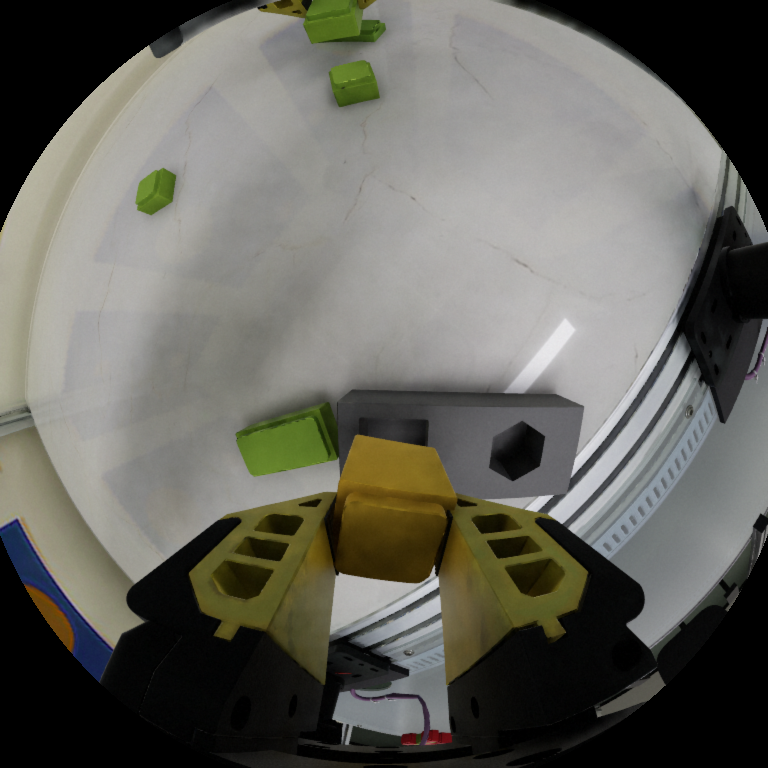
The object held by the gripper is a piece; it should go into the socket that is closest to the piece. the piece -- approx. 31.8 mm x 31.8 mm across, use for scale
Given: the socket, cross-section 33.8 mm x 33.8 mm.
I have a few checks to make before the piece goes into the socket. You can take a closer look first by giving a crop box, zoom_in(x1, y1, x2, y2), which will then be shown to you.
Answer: zoom_in(300, 360, 530, 590)
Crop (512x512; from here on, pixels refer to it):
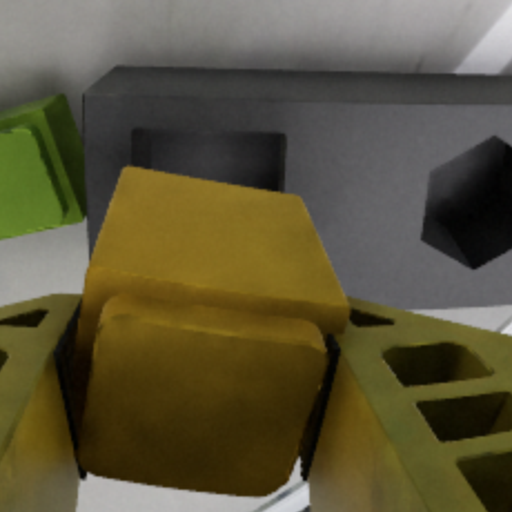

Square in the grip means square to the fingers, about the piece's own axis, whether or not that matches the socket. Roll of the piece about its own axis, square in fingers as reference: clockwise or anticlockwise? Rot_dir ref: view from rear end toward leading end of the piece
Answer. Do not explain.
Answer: clockwise

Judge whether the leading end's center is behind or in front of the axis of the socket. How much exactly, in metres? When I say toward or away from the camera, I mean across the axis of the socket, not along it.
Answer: in front, 0.001 m

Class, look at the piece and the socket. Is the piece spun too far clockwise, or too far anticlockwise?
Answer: clockwise

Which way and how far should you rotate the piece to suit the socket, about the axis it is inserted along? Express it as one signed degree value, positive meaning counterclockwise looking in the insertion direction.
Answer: +10°

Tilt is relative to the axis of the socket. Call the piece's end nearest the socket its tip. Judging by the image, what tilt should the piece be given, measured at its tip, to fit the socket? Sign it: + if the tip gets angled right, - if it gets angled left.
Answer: 5°

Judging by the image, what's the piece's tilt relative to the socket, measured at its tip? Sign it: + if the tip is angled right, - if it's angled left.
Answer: -5°

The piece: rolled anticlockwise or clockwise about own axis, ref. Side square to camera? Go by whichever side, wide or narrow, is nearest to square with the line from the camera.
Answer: clockwise

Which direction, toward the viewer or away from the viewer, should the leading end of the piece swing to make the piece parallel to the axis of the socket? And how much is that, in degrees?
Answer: toward, 2 degrees

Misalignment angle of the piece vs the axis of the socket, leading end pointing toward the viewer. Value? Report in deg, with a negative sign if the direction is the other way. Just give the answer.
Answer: -2
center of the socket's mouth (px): [207, 203]
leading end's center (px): [196, 262]
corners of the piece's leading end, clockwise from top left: [123, 164], [303, 195], [262, 345], [97, 318]
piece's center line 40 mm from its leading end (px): [197, 402]
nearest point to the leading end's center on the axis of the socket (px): [194, 264]
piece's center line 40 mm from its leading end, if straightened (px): [166, 406]
